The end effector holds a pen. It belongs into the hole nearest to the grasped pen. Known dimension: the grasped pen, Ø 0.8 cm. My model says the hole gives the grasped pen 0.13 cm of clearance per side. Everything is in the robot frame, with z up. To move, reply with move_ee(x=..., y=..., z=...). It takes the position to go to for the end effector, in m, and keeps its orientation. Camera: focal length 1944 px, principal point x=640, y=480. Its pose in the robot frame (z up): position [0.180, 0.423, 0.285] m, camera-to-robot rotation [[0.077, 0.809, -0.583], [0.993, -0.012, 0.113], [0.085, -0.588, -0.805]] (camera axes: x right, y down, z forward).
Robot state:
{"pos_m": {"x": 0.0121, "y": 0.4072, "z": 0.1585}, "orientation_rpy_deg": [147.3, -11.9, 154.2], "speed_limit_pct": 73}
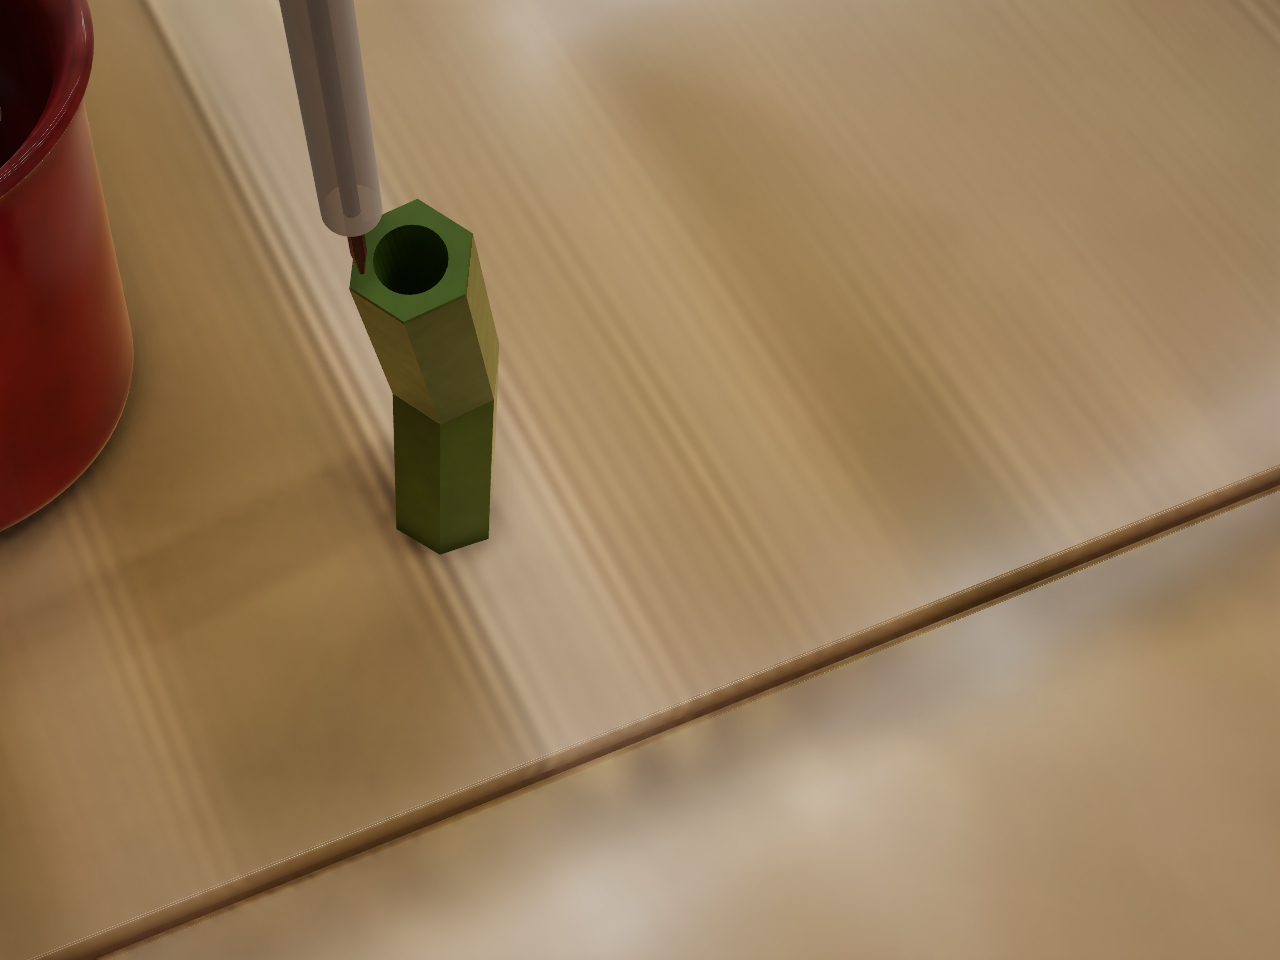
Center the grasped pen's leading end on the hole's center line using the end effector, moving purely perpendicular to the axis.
move_ee(x=0.0099, y=0.4136, z=0.1601)
